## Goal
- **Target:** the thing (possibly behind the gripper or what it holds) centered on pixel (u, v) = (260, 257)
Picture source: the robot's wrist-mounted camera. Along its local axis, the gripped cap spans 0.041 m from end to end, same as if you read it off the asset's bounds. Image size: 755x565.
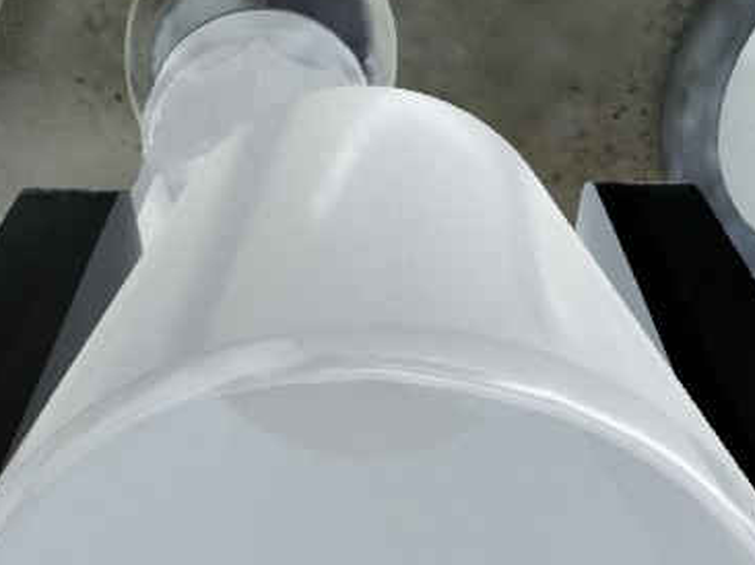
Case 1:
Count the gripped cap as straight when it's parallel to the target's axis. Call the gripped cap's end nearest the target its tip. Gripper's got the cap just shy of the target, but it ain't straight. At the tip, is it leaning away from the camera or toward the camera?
Away
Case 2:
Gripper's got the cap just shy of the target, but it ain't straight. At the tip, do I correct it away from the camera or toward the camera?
Toward
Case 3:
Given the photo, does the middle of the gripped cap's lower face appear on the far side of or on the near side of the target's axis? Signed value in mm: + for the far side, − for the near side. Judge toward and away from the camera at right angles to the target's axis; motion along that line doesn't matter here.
-2
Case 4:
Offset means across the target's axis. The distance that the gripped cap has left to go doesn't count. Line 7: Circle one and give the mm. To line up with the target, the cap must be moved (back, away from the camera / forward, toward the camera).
Back, away from the camera, 2 mm
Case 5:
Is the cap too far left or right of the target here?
right
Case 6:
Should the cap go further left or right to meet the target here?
left
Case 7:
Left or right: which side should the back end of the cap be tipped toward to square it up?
Right
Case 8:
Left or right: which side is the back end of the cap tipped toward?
Left
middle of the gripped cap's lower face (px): [363, 284]
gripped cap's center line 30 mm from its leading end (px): [366, 550]
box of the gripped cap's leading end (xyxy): [162, 86, 565, 467]
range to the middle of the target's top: 7.8 cm
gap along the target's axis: 10 mm
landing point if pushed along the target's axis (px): [352, 227]
